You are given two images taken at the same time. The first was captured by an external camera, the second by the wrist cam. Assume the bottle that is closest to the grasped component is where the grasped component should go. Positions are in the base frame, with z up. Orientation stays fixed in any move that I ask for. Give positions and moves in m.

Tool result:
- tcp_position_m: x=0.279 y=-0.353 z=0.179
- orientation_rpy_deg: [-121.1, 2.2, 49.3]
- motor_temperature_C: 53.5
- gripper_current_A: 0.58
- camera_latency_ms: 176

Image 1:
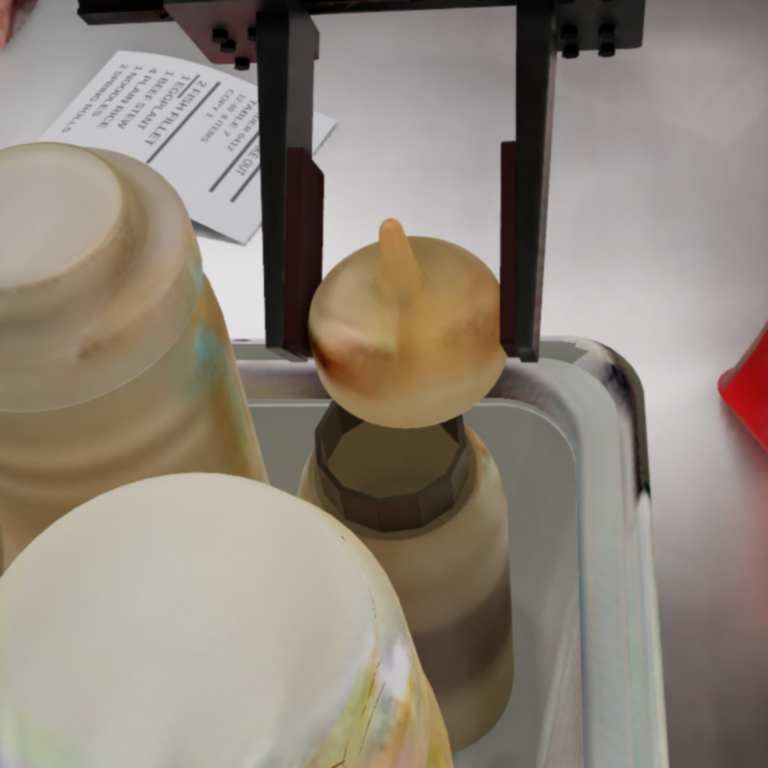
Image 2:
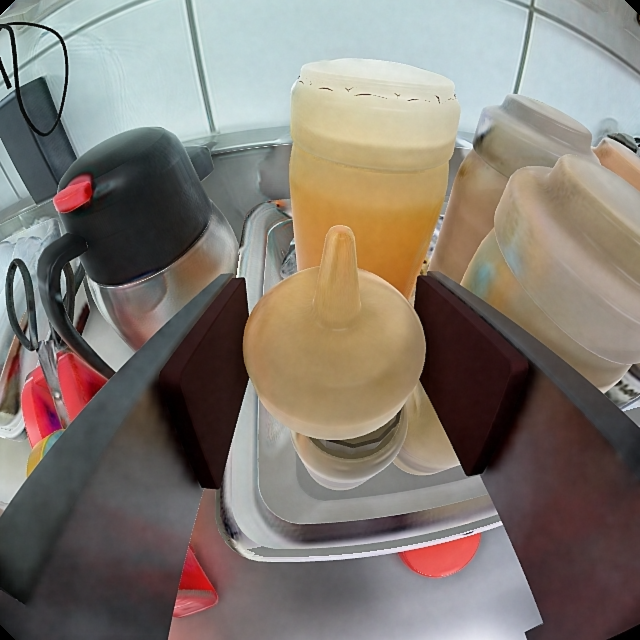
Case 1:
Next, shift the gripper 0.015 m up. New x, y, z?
x=0.279 y=-0.353 z=0.194
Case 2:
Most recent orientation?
[-121.1, 2.2, 49.3]
